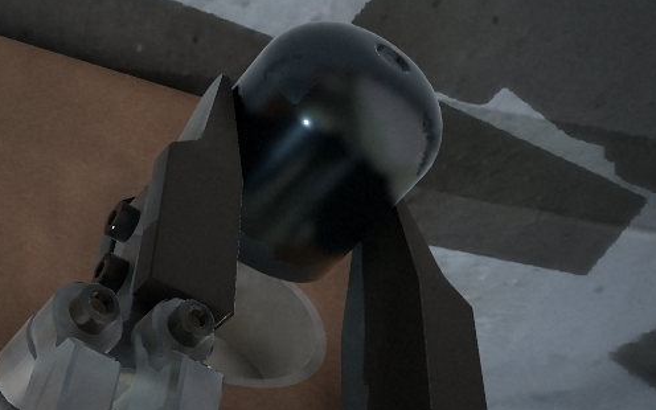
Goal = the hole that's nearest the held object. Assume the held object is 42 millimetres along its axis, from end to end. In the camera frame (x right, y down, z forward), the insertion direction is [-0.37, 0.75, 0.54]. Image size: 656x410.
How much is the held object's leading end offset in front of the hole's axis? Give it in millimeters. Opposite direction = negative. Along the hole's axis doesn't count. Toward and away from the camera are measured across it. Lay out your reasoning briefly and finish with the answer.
Leading end at (254, 213), hole at (224, 309)
Gap along the axis ≈ 15.0 mm
Pushed straight in, it lands at (225, 267)
Its miss has a component of 37.5 px away from the viewer
Scale that way ≈ 3.3 px/mm
Offset = 37.5 / 3.3 = 11.4 mm
Answer: -11.4
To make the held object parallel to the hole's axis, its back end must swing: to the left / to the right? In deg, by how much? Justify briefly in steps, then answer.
Leading end at (254, 213)
30 mm back along its center line: (350, 105)
If it were straight, that would be at (318, 88)
The difference has a component of 35.8 px to the right
At about 5.72 px/mm, that's 35.8 / 5.72 = 6.3 mm
Its back end leans asin(6.3 / 30) = 12° that way, so its leading end points to the left
Answer: left, 12°
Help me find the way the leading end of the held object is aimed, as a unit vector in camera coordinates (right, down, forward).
[-0.56, 0.66, 0.51]
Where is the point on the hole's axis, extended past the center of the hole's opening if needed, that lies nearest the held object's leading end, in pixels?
(254, 254)
